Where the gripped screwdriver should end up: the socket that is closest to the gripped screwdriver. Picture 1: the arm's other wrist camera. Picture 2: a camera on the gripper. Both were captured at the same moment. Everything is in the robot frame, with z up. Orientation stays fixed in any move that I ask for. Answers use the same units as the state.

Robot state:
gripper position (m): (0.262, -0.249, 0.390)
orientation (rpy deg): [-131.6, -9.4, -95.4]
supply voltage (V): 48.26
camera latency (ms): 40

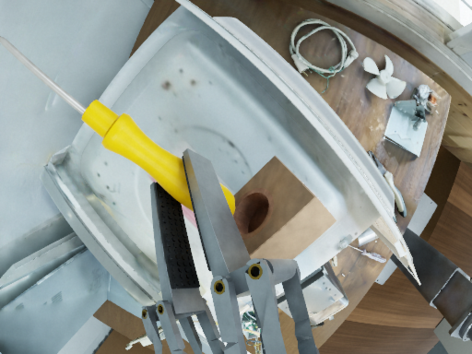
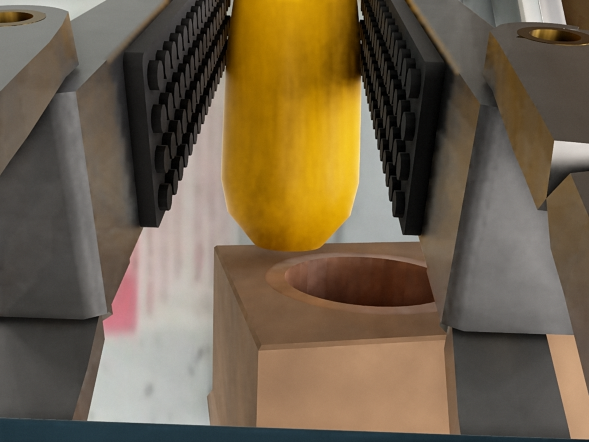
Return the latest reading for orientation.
[-131.6, -9.4, -95.4]

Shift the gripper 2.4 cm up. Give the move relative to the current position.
(0.000, 0.000, 0.024)
